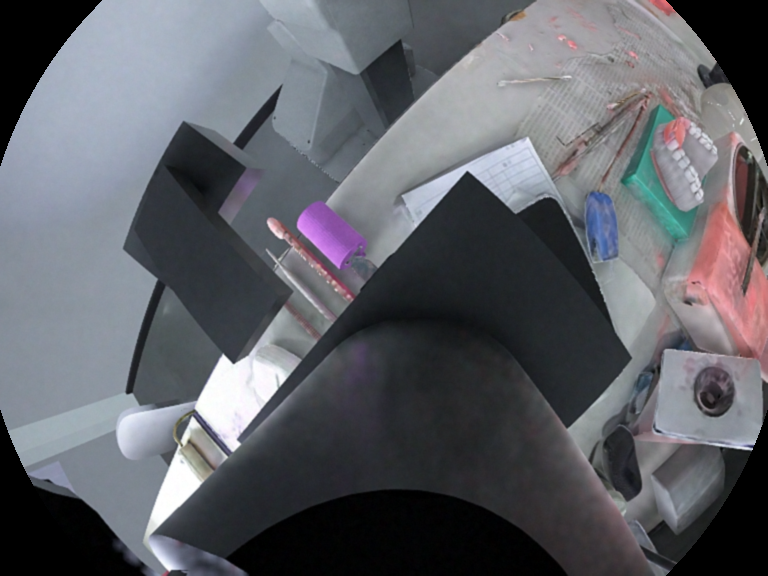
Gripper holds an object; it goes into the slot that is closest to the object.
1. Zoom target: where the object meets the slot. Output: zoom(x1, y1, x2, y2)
zoom(300, 210, 400, 310)
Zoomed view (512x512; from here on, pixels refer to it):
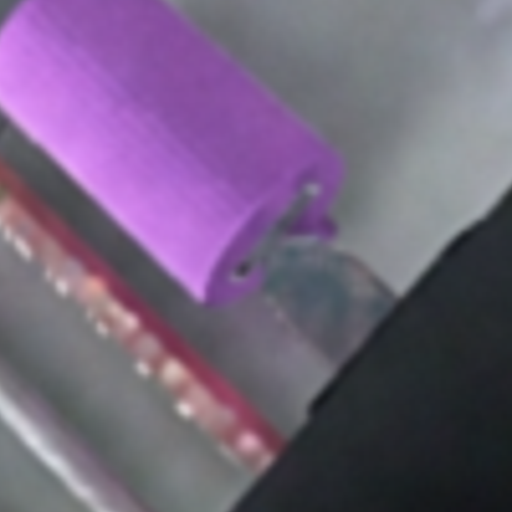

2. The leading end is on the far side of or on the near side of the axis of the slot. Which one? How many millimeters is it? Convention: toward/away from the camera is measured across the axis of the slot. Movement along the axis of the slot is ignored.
Can't tell exactly from this view: somewhere between 12.0 mm to the near side and 2.0 mm to the near side. I'd look again from closer, or from another side.

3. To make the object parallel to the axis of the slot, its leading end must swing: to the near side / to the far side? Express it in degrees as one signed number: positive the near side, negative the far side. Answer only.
0

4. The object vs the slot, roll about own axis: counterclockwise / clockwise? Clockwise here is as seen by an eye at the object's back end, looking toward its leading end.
clockwise

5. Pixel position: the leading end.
(272,247)

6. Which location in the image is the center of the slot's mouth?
(275,232)

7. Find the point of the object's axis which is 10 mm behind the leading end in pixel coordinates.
(331,302)

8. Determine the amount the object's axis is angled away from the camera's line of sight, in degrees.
73

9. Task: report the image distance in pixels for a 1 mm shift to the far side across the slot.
2.3

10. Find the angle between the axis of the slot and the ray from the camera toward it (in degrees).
73

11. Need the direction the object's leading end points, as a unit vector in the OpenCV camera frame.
[-0.72, -0.68, 0.14]

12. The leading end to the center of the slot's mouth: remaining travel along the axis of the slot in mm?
2.5 mm

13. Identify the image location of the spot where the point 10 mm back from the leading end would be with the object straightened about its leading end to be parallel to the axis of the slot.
(331,302)

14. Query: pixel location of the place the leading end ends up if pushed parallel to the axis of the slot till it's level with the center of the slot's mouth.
(257,233)

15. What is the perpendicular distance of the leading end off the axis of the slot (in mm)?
5.4
